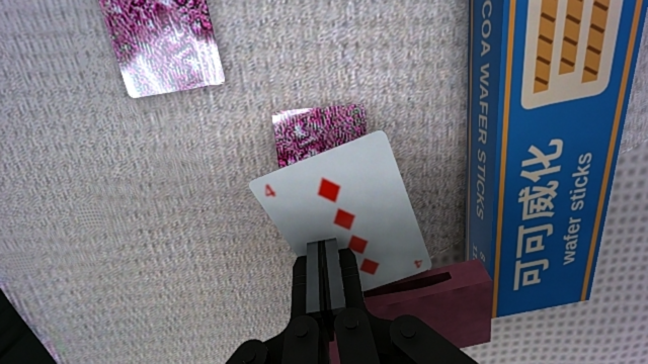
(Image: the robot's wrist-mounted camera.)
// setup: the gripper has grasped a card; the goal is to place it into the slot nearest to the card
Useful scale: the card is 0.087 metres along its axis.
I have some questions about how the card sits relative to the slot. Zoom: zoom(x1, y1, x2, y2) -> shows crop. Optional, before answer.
zoom(230, 94, 500, 364)
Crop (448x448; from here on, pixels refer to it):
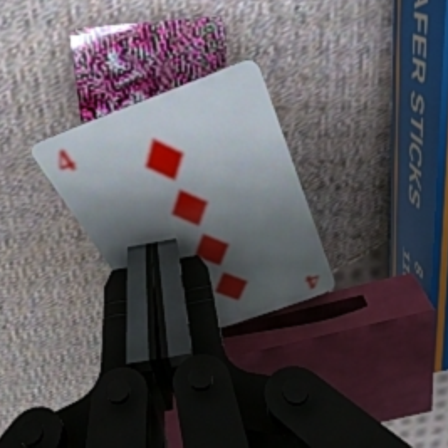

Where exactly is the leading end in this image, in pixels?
(249,317)

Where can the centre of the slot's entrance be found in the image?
(270,324)

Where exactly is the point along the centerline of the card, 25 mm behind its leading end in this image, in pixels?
(223,269)

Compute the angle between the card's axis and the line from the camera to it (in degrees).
36.9

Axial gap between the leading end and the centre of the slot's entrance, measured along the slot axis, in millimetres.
5.3 mm

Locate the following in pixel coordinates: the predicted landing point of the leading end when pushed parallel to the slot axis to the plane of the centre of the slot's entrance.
(252,327)

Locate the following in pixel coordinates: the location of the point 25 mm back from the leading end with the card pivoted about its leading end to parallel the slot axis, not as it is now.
(234,266)

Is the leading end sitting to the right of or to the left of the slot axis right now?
left

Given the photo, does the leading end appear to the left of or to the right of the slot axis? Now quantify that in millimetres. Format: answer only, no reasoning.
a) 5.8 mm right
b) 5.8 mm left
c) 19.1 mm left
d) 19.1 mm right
b

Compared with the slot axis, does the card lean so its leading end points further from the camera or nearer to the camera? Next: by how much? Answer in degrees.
0.1° nearer

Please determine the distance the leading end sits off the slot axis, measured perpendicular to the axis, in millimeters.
5.8

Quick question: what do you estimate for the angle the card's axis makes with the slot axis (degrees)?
7.5
